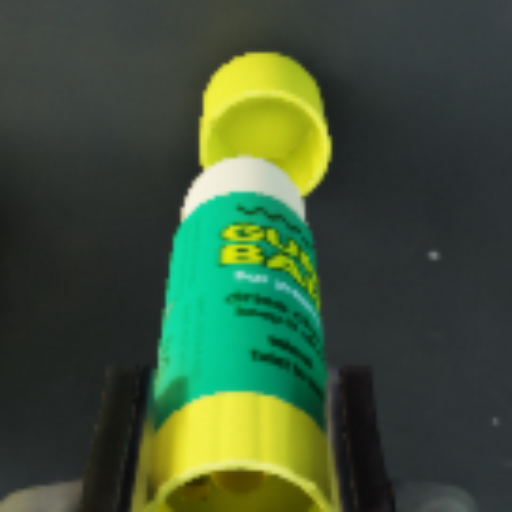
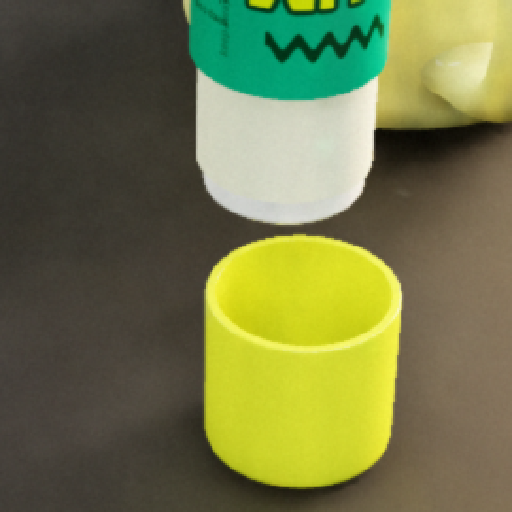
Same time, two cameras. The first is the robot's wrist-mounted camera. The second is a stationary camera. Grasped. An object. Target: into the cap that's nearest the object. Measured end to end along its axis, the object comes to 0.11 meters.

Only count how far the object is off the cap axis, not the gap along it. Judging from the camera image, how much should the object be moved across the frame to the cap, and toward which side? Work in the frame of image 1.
5 mm toward the right
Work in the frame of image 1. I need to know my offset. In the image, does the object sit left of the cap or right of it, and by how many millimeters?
Left of it, 5 mm
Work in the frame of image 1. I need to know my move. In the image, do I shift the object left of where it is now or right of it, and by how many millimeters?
Right of it, 5 mm
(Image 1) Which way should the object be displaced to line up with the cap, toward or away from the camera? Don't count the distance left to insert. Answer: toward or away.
toward
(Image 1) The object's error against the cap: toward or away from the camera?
Away
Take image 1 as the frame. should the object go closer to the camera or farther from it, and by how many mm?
closer to the camera, 7 mm
